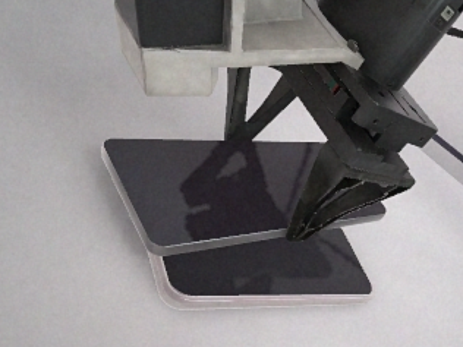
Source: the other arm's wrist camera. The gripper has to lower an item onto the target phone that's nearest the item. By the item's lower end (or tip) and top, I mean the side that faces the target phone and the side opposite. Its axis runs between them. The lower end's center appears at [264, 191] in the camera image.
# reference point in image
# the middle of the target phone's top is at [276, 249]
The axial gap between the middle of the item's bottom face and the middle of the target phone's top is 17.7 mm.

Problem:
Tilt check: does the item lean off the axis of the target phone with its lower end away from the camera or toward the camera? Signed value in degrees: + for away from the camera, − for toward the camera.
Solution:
7
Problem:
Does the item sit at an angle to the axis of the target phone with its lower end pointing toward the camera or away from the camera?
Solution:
away
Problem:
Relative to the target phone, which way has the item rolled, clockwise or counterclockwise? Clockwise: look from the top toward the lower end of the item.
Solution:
counterclockwise
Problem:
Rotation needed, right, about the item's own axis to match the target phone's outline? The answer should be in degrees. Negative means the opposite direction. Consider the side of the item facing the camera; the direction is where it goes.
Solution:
-9
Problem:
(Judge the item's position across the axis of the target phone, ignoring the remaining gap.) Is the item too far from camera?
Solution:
Yes
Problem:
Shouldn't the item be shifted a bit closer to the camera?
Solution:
Yes
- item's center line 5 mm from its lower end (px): [267, 185]
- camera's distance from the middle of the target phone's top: 28.3 cm
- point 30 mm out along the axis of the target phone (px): [300, 218]
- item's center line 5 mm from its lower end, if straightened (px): [268, 186]
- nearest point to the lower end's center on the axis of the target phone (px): [290, 231]
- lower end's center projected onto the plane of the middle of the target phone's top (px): [252, 210]
